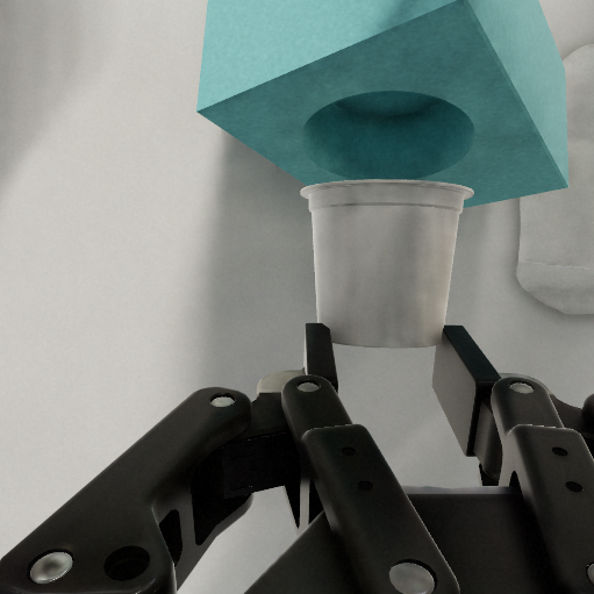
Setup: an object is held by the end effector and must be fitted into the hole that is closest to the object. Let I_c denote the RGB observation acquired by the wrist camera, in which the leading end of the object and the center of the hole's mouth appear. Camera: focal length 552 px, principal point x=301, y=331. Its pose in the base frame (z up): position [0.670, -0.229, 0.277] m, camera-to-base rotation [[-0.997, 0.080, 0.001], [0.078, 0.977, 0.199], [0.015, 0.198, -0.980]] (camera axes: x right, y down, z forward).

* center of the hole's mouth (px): x=385, y=143
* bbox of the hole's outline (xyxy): [300, 90, 475, 181]
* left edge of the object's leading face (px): x=300, y=192
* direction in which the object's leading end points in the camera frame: [0.02, -0.99, -0.11]
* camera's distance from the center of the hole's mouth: 18.6 cm
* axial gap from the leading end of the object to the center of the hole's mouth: 20 mm

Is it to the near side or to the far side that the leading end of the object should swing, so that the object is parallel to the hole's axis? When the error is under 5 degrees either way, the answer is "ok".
far side

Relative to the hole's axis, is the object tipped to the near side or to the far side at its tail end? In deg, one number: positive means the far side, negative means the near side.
17

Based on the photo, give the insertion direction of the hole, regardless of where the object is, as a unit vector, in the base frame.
[-0.14, -0.92, -0.37]

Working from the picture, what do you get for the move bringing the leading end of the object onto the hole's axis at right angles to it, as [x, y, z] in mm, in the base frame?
[-0.5, 2.6, -6.3]

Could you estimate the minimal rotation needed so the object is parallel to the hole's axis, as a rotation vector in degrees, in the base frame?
[17, -2, -2]

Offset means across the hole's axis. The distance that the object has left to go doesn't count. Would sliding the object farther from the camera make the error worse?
No

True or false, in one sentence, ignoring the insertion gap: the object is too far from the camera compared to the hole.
False, it is not too far from the camera.

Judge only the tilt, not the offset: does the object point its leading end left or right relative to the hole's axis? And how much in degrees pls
0 degrees

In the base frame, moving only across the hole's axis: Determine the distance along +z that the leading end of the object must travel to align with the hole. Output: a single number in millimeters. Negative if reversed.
-6
